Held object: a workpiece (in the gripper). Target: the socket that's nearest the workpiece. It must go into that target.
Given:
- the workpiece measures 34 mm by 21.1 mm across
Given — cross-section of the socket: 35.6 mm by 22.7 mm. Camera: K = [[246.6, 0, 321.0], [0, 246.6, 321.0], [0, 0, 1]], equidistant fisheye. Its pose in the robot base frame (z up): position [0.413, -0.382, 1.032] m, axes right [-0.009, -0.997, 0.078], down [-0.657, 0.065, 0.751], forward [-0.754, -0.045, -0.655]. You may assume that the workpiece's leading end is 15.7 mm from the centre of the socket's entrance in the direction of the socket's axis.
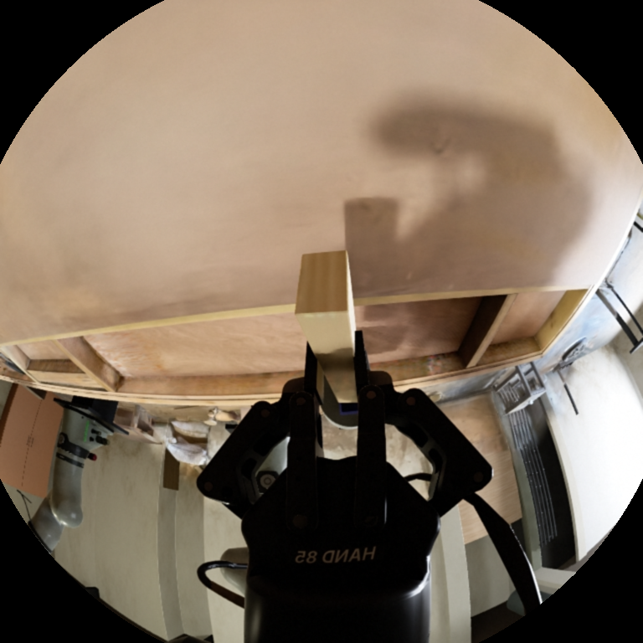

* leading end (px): [349, 386]
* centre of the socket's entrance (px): [351, 394]
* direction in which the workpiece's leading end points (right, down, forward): [0.17, 0.51, 0.85]
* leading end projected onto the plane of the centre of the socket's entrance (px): [348, 389]
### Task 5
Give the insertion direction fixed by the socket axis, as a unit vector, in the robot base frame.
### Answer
[-0.97, -0.07, -0.22]
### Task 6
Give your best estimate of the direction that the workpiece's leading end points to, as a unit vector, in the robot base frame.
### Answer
[-0.97, -0.17, -0.16]
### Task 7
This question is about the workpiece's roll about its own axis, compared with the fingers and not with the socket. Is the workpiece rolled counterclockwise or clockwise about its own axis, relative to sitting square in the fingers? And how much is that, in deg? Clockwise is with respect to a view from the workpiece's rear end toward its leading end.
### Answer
clockwise, 4°
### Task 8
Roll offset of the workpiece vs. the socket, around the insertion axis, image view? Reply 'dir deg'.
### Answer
cw 5
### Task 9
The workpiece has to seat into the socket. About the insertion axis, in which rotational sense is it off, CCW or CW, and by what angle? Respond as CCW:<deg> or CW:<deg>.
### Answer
CW:5
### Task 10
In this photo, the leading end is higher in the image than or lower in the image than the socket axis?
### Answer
higher
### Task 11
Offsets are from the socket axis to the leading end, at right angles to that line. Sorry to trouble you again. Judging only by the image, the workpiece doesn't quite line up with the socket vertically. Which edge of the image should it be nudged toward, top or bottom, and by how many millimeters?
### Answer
Bottom, 6 mm
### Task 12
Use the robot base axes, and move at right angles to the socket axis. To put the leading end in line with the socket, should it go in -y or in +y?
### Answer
-y
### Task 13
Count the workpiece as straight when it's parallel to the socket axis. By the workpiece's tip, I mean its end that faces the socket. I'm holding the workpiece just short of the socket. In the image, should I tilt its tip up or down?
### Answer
Up
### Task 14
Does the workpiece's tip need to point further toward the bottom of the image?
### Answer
No
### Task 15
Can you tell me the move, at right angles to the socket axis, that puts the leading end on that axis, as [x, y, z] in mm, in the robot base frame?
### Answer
[-1.2, -2.2, 5.9]
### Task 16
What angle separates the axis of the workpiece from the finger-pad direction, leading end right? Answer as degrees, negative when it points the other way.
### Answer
0
